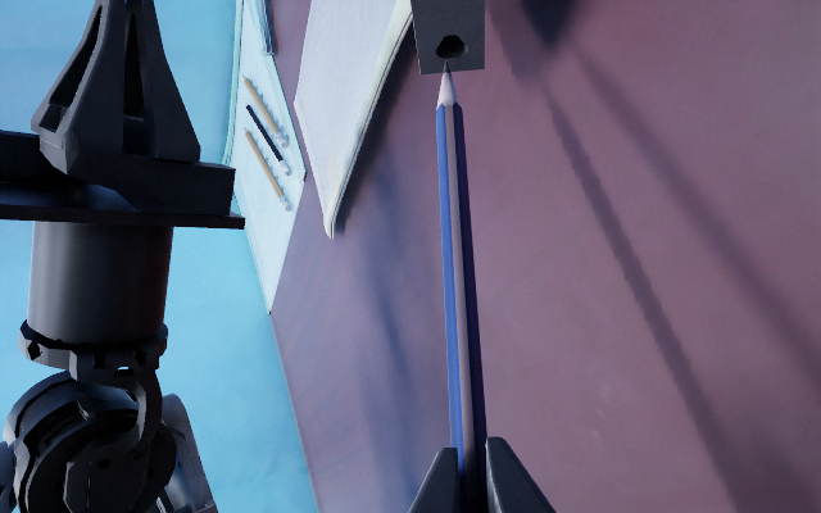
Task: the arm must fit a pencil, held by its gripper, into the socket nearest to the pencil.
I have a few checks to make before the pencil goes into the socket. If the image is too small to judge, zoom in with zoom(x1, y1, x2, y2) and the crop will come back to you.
zoom(380, 0, 540, 160)
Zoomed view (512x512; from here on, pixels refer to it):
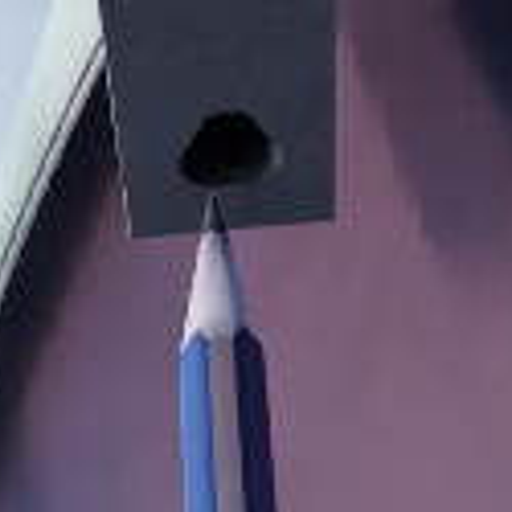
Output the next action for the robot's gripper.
Swing the pencil's tail end 5° farther from the camera, pivoting on its leading end. Move the pencil 1.7 mm right and 2.4 mm closer to the camera. Then guide it straight in.
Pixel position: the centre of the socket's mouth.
(229, 153)
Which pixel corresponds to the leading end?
(212, 194)
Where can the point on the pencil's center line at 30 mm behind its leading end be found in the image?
(227, 453)
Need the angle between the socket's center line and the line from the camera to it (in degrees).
45°
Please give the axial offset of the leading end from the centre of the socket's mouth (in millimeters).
2.3 mm
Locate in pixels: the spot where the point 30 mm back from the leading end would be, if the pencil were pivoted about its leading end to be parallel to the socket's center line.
(225, 472)
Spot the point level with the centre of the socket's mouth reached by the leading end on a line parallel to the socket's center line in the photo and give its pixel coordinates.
(211, 174)
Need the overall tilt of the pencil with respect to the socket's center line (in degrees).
5°
